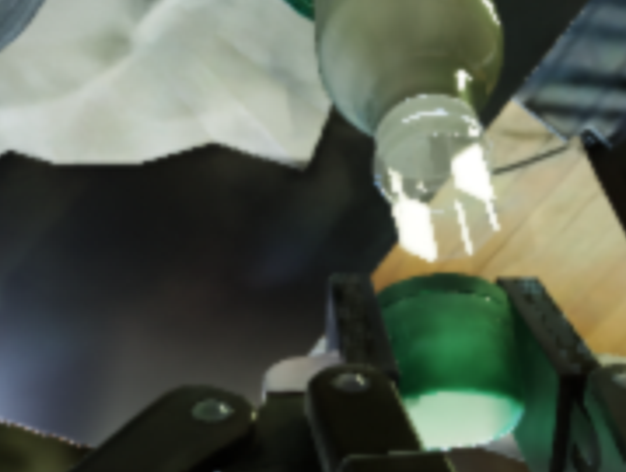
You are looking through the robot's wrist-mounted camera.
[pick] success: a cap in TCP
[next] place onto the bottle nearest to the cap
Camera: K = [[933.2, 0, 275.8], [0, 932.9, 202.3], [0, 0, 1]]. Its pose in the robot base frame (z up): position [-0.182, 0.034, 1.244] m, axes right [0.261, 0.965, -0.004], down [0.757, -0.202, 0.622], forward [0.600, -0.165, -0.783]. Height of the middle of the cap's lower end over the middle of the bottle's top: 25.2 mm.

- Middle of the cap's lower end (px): (435, 310)
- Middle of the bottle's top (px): (446, 223)
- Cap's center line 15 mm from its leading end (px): (445, 389)
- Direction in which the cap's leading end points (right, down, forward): [0.00, -0.80, 0.60]
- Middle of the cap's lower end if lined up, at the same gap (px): (466, 314)
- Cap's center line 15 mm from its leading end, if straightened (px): (447, 375)
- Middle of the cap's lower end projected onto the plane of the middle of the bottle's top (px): (419, 219)
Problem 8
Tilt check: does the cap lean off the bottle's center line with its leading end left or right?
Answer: Right
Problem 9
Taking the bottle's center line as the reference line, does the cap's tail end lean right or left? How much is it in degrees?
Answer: 3.3 degrees left
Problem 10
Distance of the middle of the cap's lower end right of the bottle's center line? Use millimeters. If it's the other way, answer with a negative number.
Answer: -5.1
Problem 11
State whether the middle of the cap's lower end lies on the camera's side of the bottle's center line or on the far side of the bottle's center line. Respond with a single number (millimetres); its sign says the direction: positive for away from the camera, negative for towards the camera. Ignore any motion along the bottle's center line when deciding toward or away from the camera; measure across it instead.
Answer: -2.4
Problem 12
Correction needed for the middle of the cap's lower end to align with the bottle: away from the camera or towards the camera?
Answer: Away
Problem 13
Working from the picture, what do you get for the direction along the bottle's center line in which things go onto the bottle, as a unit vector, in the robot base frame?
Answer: [0.00, 0.00, -1.00]
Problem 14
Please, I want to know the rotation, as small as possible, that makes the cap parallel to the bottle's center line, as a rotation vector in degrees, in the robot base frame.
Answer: [-4, -15, 0]
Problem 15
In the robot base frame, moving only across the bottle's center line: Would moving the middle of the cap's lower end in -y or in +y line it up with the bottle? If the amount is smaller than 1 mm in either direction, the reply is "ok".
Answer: +y
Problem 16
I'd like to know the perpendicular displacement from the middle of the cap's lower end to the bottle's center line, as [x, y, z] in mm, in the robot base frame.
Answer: [2.4, 5.1, 0.0]
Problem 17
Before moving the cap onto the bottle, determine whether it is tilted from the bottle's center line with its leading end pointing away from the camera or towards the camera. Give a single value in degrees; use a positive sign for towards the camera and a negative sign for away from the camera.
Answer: 14.6
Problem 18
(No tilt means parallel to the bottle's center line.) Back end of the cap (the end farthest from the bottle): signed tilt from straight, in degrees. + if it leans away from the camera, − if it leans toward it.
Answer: 14.6°
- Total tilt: 15.0 degrees
